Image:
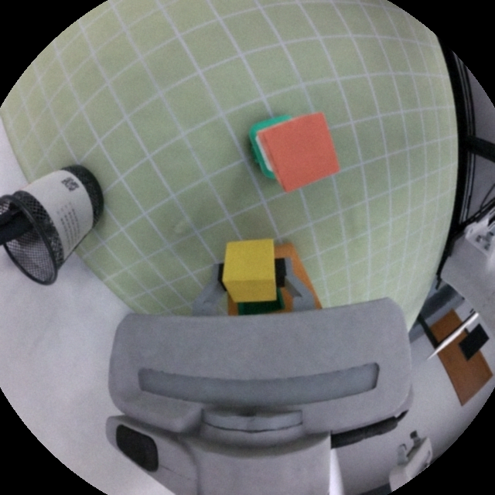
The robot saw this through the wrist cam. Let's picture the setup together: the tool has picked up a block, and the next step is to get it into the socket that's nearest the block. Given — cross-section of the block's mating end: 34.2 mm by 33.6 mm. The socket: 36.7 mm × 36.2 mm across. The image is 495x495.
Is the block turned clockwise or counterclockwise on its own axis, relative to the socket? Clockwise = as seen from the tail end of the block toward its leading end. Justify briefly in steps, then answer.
Across its leading end, its midline runs from x=234, y=284 to x=275, y=281
Matched to the socket, that would run from x=234, y=287 to x=275, y=278
So it's rolled about 10° clockwise
Answer: clockwise
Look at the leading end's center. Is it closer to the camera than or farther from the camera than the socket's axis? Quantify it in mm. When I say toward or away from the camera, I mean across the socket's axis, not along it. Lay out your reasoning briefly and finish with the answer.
Leading end at x=255, y=283, socket at x=259, y=296
Gap along the axis ≈ 17.9 mm
Pushed straight in, it lands at x=258, y=296
Its miss has a component of 0.0 px farther from the camera
Scale that way ≈ 0.85 px/mm
Offset = 0.0 / 0.85 = 0.0 mm
Answer: 0.0 mm
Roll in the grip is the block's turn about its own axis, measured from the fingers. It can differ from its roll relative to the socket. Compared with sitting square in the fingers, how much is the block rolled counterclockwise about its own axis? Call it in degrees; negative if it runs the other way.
-1
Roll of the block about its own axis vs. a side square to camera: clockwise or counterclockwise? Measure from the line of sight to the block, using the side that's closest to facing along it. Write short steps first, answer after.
Across its leading end, its midline runs from x=234, y=284 to x=275, y=281
Square to the camera, that would run from x=235, y=288 to x=275, y=278
So it's rolled about 13° clockwise
Answer: clockwise
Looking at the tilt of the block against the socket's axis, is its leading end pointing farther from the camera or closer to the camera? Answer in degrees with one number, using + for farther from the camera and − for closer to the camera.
16
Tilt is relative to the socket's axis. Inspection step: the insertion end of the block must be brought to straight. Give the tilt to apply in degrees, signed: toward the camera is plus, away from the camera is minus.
16°
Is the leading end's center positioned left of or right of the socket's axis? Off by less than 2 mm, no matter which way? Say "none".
none
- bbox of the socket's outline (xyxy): [237, 278, 283, 317]
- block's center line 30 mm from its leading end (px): x=250, y=263
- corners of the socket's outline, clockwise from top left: x=237, y=286, x=275, y=278, x=283, y=307, x=240, y=317
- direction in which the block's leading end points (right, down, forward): [0.15, 0.61, 0.78]
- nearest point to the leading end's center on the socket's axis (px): x=255, y=283
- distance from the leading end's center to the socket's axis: 0.1 mm
